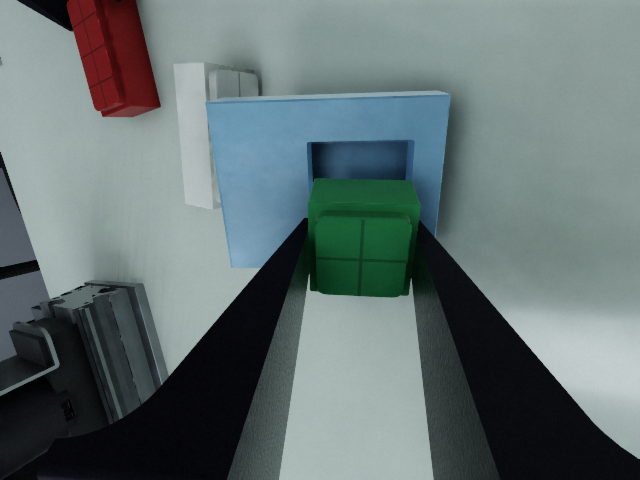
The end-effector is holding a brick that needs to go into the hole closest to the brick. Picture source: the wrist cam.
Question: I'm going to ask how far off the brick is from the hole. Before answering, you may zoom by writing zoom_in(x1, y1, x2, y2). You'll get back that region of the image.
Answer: zoom_in(250, 120, 480, 350)
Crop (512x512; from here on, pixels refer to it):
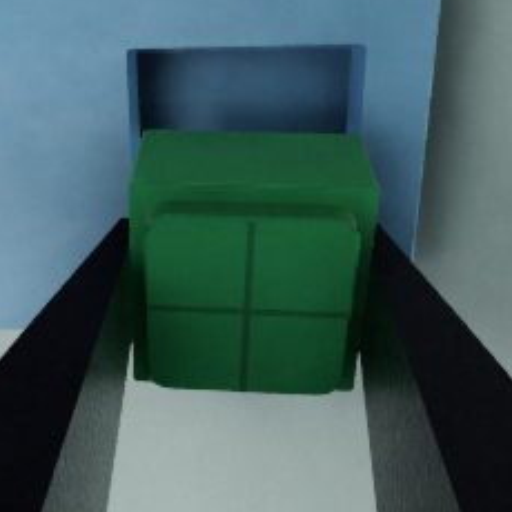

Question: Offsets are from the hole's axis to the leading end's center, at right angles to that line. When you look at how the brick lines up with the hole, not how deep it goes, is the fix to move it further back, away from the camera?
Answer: No

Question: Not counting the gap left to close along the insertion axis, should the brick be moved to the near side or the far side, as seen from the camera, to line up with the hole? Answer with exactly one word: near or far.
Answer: near

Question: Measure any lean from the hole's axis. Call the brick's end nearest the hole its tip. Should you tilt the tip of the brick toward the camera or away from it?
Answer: away

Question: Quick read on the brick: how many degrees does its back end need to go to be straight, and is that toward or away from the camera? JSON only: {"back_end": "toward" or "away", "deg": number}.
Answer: {"back_end": "toward", "deg": 4}

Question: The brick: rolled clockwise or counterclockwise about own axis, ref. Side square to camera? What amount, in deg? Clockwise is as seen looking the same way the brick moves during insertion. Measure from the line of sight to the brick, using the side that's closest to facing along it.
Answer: Clockwise, 3°

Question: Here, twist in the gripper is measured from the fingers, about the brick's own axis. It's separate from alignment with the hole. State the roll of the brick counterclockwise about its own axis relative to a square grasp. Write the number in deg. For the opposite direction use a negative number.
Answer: -1

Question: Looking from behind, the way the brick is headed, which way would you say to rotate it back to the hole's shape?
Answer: Counterclockwise.
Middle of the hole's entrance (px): (243, 161)
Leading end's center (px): (246, 229)
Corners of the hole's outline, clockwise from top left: (125, 49), (367, 43), (351, 264), (136, 264)
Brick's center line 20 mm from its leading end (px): (247, 296)
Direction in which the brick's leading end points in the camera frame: [0.09, -0.48, 0.87]
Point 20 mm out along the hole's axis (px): (247, 208)
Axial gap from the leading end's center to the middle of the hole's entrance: 4.3 mm
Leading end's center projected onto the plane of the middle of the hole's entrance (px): (245, 219)
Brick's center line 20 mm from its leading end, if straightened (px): (249, 287)
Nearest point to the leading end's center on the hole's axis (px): (244, 170)
